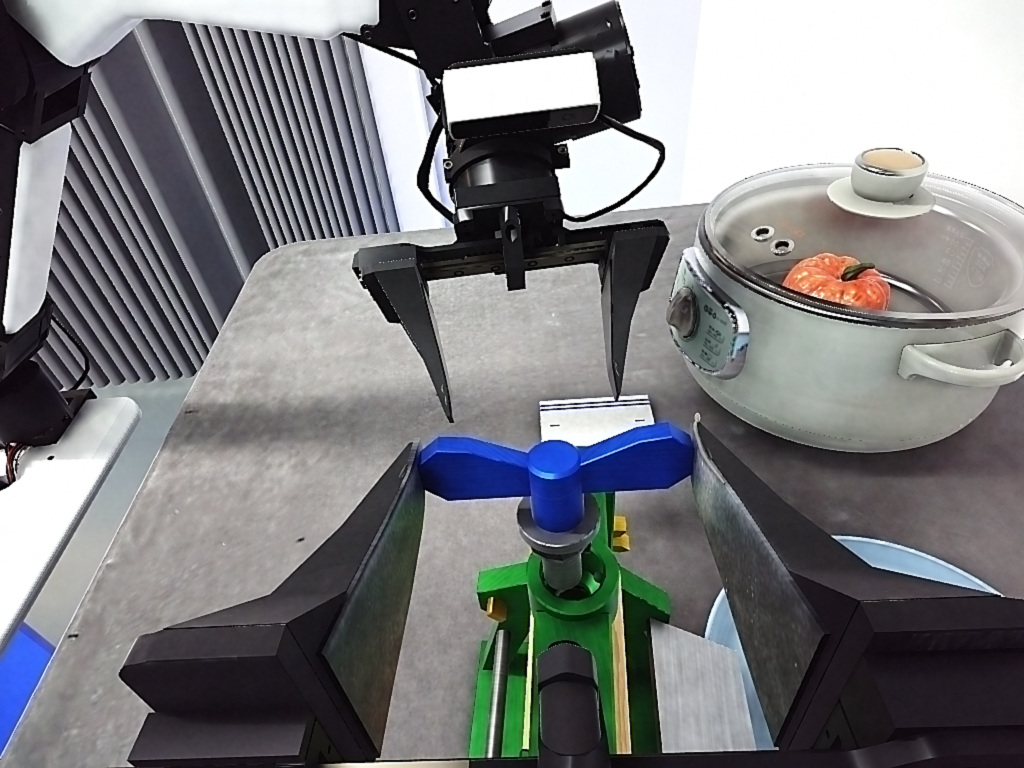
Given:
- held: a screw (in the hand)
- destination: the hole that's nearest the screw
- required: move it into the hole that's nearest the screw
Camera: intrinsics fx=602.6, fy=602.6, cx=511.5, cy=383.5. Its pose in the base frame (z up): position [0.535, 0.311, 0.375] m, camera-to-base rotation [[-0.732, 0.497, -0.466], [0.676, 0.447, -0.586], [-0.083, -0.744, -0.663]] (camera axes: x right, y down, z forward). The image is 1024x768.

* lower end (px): (563, 576)
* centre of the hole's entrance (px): (572, 570)
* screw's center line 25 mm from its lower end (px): (558, 524)
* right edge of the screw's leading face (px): (582, 576)
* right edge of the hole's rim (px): (603, 569)
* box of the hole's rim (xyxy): [541, 543, 603, 598]
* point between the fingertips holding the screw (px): (553, 443)
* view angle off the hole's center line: 31 deg
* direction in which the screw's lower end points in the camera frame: [0.10, 0.80, 0.59]
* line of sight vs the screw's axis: 36 deg
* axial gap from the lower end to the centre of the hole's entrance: 1.3 mm
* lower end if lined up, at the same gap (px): (572, 567)
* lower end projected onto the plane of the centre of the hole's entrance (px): (563, 578)

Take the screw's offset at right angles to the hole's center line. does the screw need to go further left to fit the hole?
no

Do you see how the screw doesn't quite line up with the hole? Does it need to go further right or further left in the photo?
It needs to go further right.

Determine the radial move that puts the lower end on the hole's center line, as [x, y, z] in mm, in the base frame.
[-4.3, -0.1, 0.0]

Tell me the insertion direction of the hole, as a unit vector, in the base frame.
[0.00, 0.00, -1.00]

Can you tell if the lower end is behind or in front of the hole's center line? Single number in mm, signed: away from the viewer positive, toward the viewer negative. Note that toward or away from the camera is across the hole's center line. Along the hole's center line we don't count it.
-3.0

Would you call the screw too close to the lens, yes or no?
Yes

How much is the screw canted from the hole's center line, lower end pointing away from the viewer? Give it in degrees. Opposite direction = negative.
-5

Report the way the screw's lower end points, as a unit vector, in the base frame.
[0.05, 0.08, -1.00]

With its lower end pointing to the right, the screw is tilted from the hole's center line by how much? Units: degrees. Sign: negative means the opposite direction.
+1

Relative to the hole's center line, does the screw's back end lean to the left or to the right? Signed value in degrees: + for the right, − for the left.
-1
